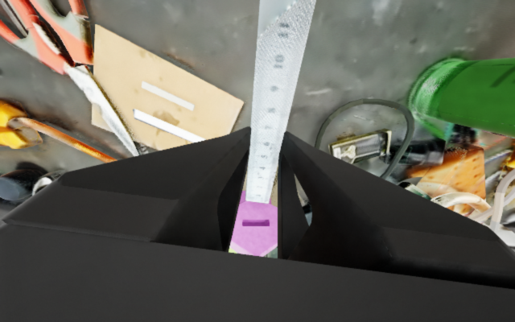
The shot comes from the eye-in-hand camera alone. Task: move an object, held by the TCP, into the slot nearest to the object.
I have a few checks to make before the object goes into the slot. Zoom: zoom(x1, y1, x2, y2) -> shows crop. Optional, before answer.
zoom(190, 140, 310, 260)
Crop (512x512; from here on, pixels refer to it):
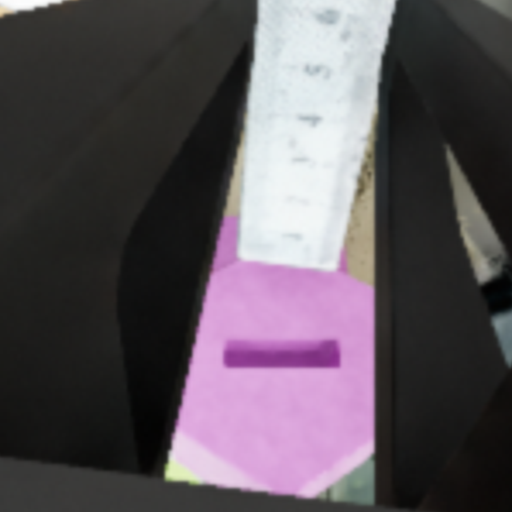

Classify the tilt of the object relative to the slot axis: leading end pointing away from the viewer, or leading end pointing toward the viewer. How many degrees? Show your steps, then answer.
Leading end at (285, 265)
50 mm back along its center line: (316, 71)
If it were straight, that would be at (314, 110)
The difference has a component of 41.3 px away from the viewer
At about 5.39 px/mm, that's 41.3 / 5.39 = 7.7 mm
Its tail end leans asin(7.7 / 50) = 9° that way, so its leading end points toward the viewer
Answer: Toward, 9 degrees

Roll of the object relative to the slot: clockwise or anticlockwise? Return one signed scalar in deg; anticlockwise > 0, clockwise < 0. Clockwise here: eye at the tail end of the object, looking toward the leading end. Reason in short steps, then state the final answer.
Across its leading end, its midline runs from (237, 259) to (334, 271)
Matched to the slot, that would run from (237, 264) to (334, 266)
So it's rolled about 7° clockwise
Answer: -7

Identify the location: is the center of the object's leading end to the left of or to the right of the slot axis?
Left

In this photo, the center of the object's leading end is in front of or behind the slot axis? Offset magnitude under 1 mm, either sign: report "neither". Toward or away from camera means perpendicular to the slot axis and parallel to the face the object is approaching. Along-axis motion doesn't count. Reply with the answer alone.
Behind

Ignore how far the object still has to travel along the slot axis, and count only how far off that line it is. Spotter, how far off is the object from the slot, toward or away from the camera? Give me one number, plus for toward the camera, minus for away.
-9.3 mm

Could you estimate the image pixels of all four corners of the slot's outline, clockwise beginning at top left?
(224, 339), (339, 339), (341, 367), (223, 368)

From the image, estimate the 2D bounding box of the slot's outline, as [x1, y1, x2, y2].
[223, 339, 341, 368]

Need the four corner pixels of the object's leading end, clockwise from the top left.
(237, 257), (334, 269), (334, 273), (237, 262)

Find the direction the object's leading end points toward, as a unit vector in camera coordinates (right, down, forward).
[-0.09, 0.74, 0.66]

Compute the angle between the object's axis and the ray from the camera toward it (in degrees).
34 degrees

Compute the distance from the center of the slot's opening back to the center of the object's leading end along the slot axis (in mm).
22.3 mm

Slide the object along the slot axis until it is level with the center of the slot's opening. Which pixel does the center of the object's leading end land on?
(277, 308)
